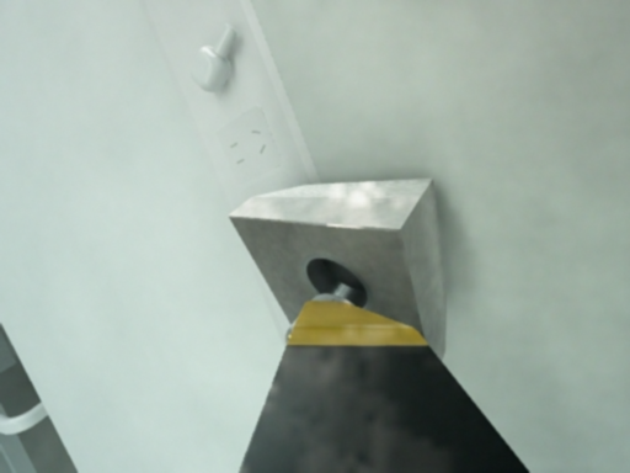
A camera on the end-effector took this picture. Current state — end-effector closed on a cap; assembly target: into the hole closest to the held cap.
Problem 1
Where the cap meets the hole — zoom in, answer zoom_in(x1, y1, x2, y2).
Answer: zoom_in(240, 200, 420, 380)
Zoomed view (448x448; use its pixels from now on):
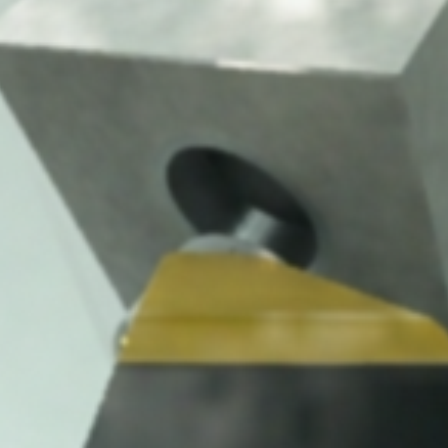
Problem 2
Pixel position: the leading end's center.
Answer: (249, 294)
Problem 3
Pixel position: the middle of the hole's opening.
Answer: (238, 212)
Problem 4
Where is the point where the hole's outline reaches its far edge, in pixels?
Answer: (217, 248)
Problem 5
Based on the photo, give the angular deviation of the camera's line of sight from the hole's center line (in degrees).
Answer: 59.1 degrees
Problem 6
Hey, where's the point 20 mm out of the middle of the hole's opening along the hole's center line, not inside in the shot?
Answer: (172, 303)
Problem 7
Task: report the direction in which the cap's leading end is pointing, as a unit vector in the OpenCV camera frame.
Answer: [0.50, -0.51, 0.69]
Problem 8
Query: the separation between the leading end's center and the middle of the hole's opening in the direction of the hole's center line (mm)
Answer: 9.3 mm
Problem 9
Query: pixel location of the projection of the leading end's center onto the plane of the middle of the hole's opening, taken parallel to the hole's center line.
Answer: (275, 253)
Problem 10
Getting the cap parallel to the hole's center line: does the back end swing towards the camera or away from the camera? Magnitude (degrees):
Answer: Away, 8.5 degrees
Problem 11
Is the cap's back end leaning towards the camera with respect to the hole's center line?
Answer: Yes
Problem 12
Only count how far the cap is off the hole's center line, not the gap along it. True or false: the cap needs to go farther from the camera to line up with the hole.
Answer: False
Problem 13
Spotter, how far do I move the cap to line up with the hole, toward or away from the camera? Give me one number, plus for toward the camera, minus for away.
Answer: +3.8 mm
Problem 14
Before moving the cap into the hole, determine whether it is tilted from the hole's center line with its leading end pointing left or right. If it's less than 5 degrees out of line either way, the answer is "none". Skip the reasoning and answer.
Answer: none
